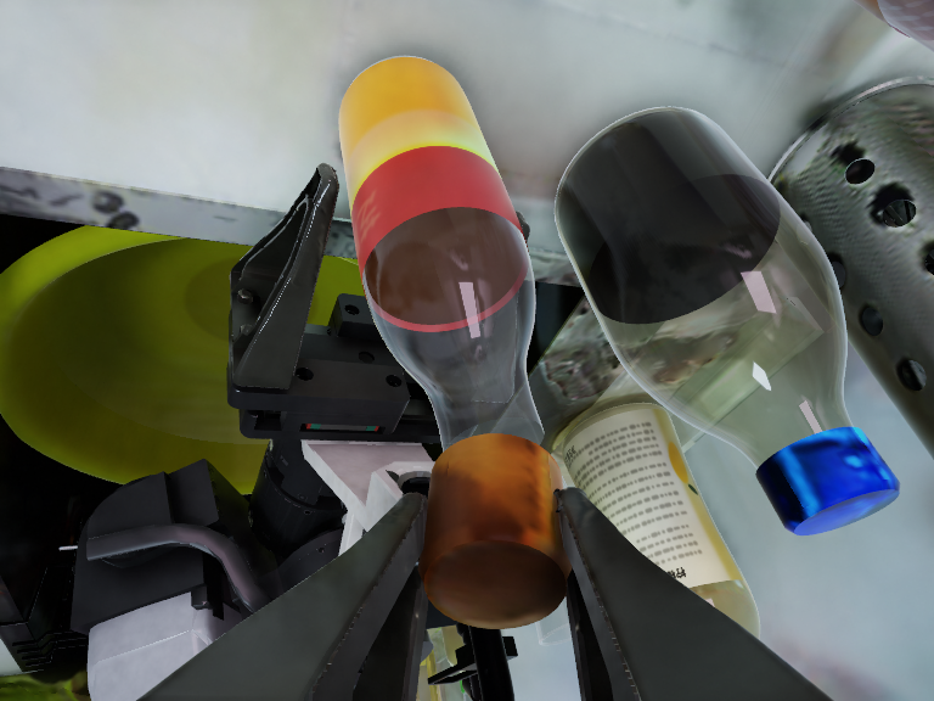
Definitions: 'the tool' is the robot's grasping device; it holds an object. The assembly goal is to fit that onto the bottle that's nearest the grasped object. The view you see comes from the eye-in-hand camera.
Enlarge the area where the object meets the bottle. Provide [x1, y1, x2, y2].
[340, 380, 620, 660]
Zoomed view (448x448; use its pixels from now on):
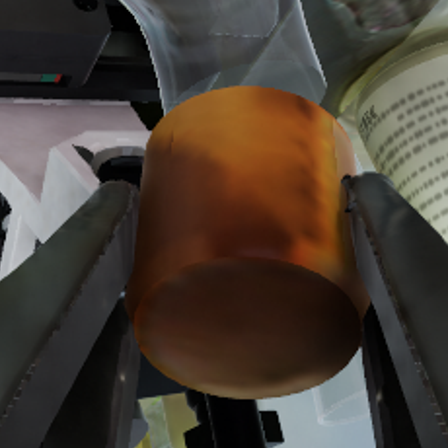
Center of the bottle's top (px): (247, 106)
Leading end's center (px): (249, 166)
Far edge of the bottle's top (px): (256, 141)
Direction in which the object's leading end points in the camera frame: [0.05, -0.54, 0.84]
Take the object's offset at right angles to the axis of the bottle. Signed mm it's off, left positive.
2.2 mm
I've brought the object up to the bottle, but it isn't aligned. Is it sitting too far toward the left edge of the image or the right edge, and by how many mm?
The left edge, 2.2 mm
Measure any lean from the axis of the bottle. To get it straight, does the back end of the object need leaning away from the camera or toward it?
Away from the camera
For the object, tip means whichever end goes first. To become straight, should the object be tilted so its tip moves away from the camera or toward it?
It should be tilted so its tip moves toward the camera.
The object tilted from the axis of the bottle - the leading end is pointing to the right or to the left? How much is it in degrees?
Right, 11 degrees
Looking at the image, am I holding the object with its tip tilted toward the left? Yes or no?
No
